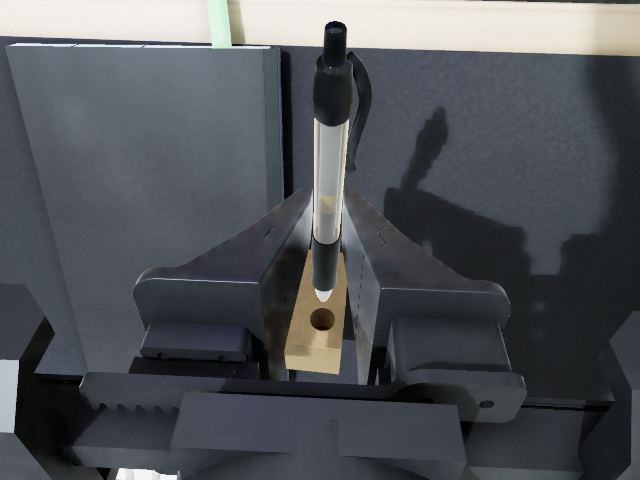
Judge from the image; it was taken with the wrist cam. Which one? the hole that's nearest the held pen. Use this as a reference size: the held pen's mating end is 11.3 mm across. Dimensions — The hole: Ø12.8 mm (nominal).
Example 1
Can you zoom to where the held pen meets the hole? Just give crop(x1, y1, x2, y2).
crop(270, 240, 370, 340)
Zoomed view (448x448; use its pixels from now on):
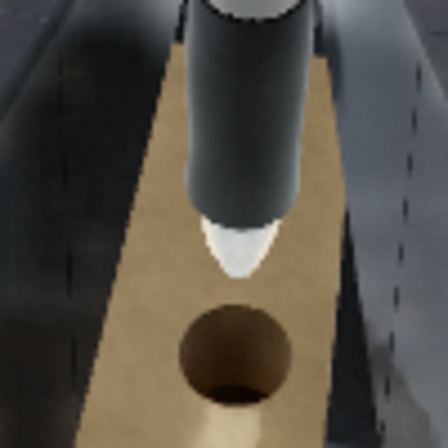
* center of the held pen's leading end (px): (238, 261)
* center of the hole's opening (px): (235, 354)
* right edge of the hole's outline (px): (292, 356)
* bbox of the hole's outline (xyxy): [178, 304, 292, 407]
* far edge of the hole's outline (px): (236, 304)
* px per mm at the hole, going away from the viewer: 8.0
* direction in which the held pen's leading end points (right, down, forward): [-0.02, 0.55, 0.84]
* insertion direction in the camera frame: [-0.01, 0.59, 0.81]
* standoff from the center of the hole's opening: 21.2 mm
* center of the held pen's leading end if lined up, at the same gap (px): (238, 262)
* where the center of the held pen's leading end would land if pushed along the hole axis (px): (235, 354)
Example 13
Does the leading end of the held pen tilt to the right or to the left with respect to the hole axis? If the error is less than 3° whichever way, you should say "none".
none
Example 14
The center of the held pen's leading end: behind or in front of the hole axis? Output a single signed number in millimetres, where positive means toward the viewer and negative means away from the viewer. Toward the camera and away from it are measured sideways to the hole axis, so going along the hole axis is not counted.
-0.1
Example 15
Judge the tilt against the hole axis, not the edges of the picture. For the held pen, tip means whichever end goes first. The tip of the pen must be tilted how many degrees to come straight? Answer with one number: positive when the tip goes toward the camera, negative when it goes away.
+2.8°
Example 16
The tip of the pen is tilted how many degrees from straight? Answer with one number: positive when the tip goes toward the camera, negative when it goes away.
-2.8°
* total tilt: 2.9°
